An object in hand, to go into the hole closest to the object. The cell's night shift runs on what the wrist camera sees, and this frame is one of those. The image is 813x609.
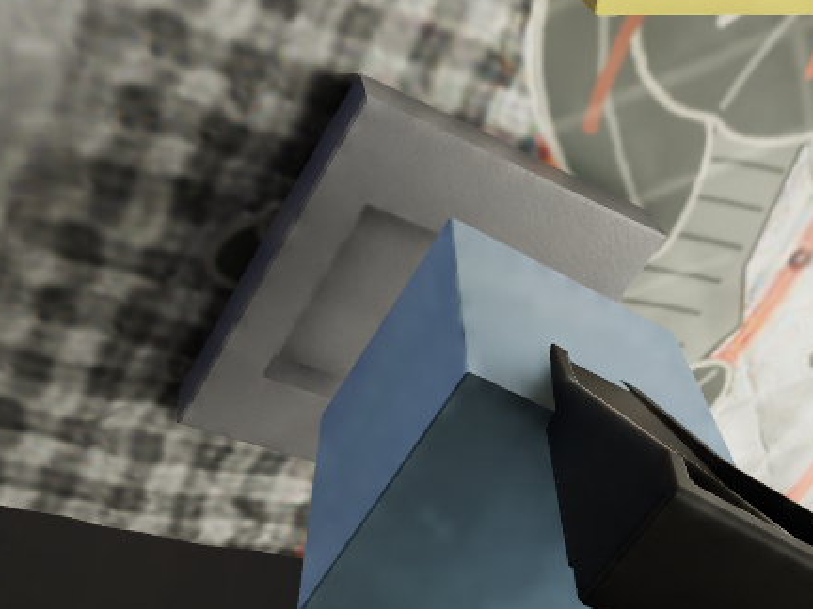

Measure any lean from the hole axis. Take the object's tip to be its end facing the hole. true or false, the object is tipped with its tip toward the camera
false
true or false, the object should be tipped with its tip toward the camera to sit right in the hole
true
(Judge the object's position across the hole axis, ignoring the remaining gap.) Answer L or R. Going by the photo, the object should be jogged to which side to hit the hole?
L
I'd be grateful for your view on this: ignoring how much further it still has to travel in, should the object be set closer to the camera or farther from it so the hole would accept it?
farther
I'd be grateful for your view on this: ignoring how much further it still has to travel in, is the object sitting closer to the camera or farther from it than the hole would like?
closer
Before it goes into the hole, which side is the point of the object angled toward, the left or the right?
It's angled toward the right.
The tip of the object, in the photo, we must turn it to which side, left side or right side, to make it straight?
left
